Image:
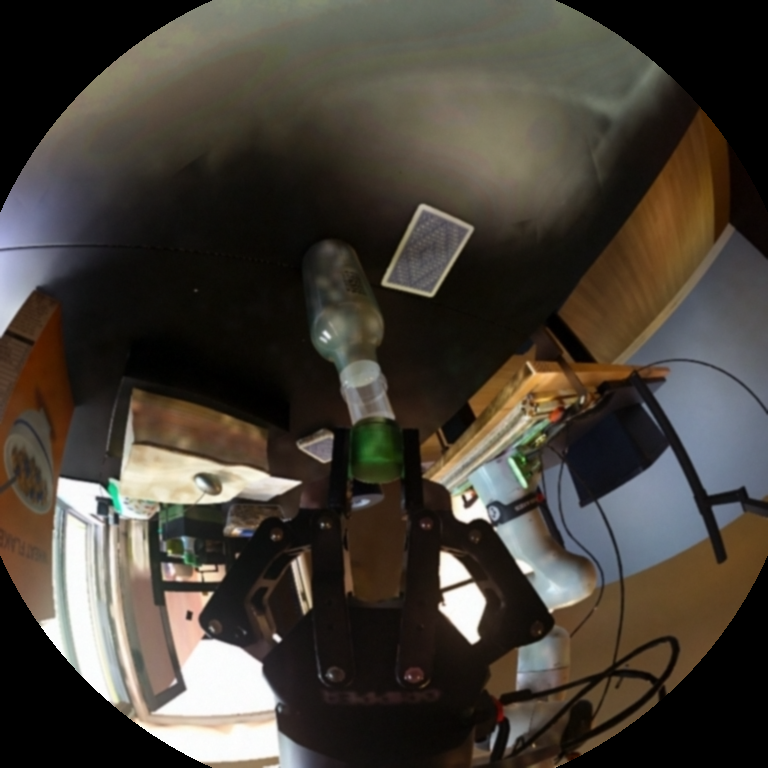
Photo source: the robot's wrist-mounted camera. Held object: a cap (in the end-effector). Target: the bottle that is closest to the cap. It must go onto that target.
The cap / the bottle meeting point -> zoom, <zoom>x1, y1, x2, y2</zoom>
<zoom>330, 380, 430, 480</zoom>
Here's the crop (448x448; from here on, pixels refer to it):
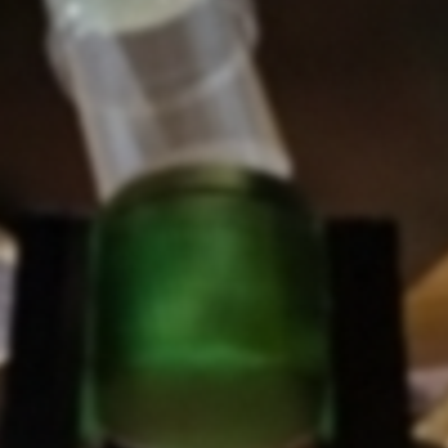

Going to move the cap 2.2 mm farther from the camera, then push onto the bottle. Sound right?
Not yet. That move goes the wrong way. Swing the cap's back end 14.5° right and 10.4° farther from the camera, pivoting on its leading end. Move the cap 2.2 mm closer to the camera. Then slide it straight on.

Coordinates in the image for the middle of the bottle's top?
(199, 193)

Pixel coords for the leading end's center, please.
(211, 231)

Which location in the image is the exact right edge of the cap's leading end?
(326, 221)

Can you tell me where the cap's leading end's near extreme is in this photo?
(196, 160)

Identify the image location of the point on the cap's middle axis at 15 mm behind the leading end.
(209, 350)

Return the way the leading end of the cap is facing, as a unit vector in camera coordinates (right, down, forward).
[0.00, -0.71, 0.70]

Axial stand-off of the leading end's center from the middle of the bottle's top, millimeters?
3.8 mm

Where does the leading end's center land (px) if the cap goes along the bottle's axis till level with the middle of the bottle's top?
(203, 202)

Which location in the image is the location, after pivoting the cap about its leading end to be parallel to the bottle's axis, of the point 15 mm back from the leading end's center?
(248, 354)

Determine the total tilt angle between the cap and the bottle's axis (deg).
17.8
